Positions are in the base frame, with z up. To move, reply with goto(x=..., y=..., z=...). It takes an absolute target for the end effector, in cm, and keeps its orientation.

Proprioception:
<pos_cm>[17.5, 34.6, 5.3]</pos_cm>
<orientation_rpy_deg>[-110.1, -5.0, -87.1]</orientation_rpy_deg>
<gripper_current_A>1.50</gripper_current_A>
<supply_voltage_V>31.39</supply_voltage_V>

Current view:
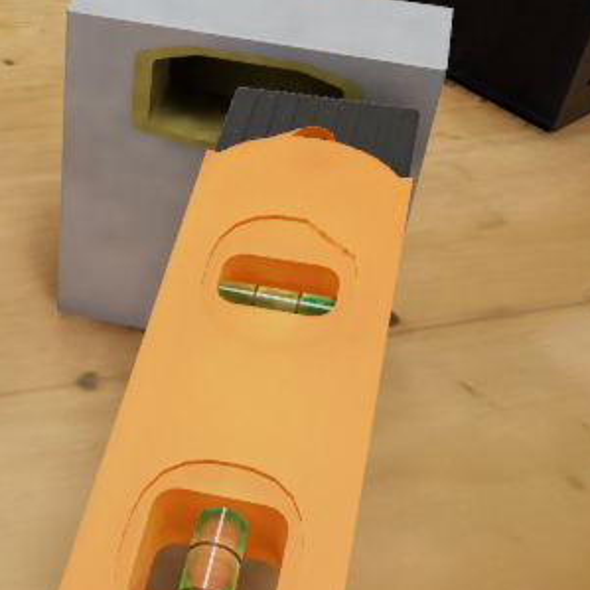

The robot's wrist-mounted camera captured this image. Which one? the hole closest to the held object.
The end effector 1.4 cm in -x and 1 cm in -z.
goto(x=16.1, y=34.6, z=4.3)
